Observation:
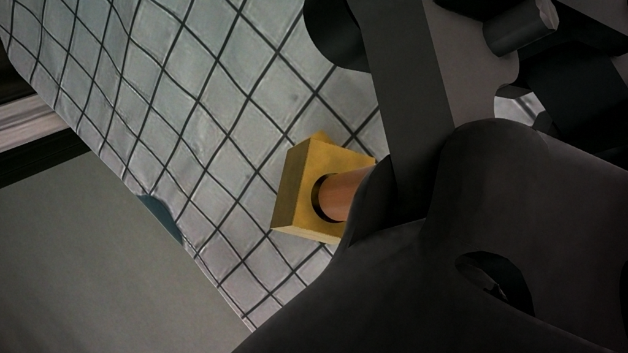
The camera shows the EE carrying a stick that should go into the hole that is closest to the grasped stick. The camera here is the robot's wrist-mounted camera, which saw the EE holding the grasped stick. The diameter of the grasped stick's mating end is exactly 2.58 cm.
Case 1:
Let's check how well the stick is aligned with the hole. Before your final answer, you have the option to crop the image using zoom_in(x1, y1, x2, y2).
zoom_in(300, 150, 400, 250)
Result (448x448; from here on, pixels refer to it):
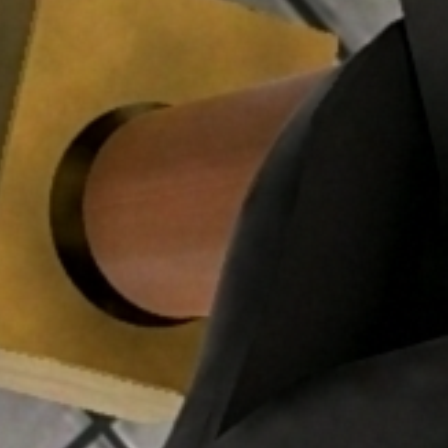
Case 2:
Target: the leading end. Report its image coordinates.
(176, 212)
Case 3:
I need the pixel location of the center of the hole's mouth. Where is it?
(154, 214)
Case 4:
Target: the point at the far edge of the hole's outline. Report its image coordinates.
(253, 191)
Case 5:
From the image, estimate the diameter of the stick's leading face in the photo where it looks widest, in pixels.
209 px
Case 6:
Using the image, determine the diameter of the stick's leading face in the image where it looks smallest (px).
185 px
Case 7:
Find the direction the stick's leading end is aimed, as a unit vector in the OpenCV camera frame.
[-0.41, 0.11, 0.90]
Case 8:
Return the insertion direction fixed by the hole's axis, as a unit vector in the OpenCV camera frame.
[-0.37, 0.13, 0.92]
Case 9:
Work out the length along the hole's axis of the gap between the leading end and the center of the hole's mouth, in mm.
3.2 mm
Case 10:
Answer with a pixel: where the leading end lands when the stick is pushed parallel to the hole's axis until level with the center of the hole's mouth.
(165, 215)
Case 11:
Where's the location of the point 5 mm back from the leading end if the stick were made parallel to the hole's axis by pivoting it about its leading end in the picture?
(193, 208)
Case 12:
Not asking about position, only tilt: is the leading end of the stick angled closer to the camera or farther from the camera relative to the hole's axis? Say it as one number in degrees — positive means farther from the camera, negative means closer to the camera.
-2
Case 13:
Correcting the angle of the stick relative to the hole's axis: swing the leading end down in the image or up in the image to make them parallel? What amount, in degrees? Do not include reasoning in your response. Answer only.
down, 2 degrees
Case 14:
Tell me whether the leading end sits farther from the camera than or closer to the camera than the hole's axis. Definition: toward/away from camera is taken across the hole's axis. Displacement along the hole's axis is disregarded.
farther
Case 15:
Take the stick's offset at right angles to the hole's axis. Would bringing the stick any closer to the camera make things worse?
No
